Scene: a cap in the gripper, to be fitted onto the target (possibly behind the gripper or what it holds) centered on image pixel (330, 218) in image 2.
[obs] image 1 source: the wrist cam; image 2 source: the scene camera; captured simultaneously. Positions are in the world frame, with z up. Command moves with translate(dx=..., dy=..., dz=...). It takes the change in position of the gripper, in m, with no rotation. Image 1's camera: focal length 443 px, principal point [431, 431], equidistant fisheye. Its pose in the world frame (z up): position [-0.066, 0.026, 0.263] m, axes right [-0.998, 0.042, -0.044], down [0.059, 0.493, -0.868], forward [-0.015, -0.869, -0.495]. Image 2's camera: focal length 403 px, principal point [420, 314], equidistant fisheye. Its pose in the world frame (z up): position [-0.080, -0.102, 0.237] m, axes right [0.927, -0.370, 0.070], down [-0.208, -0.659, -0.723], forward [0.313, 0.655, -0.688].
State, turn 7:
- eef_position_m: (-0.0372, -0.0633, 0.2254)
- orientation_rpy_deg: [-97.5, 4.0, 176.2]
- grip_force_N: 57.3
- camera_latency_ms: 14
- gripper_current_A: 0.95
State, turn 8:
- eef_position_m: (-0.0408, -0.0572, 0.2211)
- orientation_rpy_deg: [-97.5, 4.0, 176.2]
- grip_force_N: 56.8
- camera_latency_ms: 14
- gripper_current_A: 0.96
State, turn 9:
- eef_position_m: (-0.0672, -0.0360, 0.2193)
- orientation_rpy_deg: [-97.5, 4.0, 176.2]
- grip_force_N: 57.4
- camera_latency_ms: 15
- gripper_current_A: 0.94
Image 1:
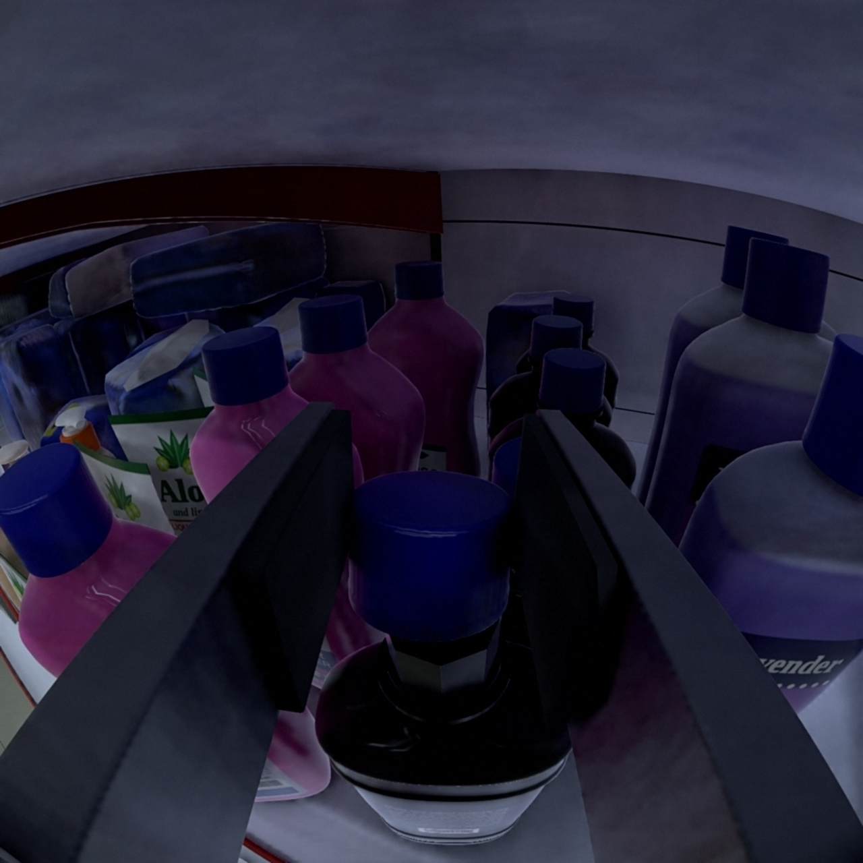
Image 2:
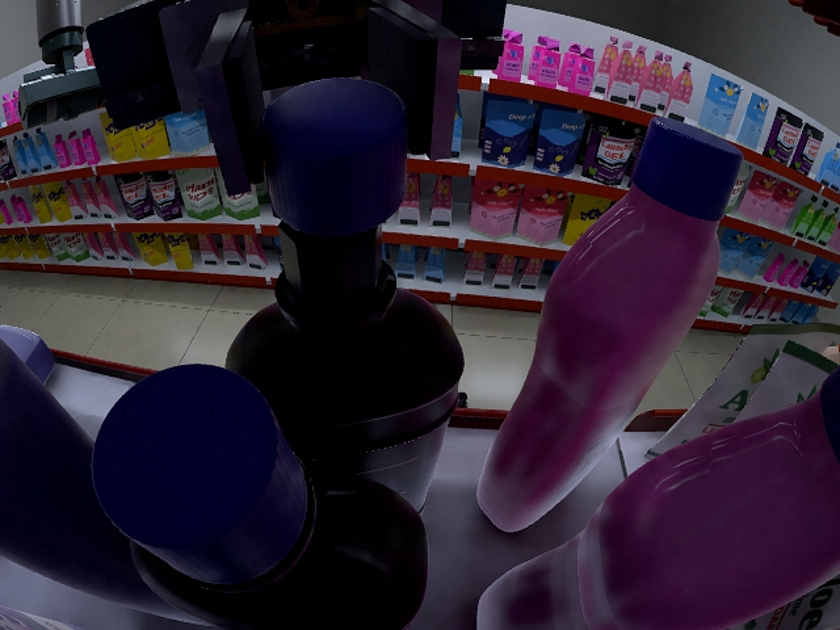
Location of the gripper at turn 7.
(-0.0372, -0.0633, 0.2254)
